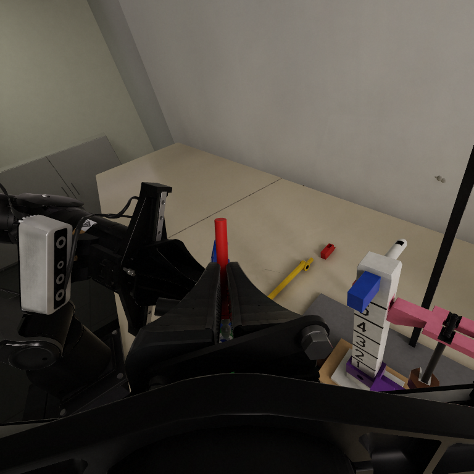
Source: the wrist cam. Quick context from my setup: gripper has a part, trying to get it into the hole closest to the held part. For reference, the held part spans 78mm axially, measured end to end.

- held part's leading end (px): (226, 337)
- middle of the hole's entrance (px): (224, 339)
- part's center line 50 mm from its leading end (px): (222, 267)
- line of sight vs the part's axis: 46.2°
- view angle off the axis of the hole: 48.2°
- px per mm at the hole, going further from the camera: 1.1
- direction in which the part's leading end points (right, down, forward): [0.02, 0.93, 0.36]
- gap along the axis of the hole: 0.0019 m
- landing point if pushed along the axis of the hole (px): (225, 339)
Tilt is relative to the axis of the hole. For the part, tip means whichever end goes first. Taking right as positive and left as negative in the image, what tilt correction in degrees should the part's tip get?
-13.3°
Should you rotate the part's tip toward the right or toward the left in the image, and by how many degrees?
Toward the left, 13.3°
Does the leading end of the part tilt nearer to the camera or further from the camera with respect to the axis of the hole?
further
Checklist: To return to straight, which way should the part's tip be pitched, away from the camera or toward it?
The tip should be pitched 4.1° toward the camera.
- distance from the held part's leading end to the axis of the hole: 0.0004 m
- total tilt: 13.9°
